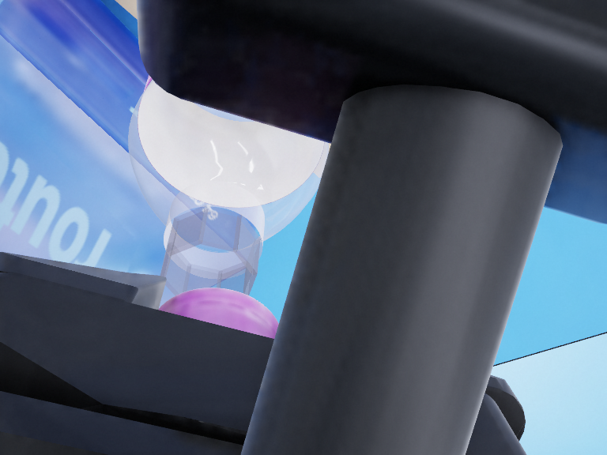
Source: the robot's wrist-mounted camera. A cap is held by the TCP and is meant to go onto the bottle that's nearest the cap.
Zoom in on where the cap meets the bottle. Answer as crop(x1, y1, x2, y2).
crop(90, 120, 360, 390)
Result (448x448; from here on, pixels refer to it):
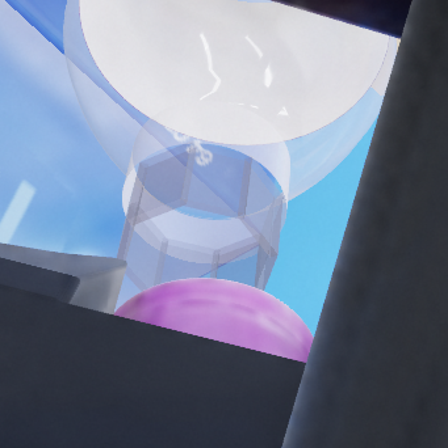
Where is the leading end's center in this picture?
(209, 358)
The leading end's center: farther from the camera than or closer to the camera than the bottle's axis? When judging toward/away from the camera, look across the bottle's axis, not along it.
closer
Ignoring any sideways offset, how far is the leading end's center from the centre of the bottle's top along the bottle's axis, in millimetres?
21 mm
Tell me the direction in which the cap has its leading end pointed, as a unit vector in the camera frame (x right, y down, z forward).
[0.00, -0.60, 0.80]
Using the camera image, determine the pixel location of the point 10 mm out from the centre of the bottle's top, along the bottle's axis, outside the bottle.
(188, 308)
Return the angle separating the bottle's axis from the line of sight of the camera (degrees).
46
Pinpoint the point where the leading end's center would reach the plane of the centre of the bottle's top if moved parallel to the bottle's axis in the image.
(224, 252)
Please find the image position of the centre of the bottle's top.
(196, 259)
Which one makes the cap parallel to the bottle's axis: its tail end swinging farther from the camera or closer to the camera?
farther
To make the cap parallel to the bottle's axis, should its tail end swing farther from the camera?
yes
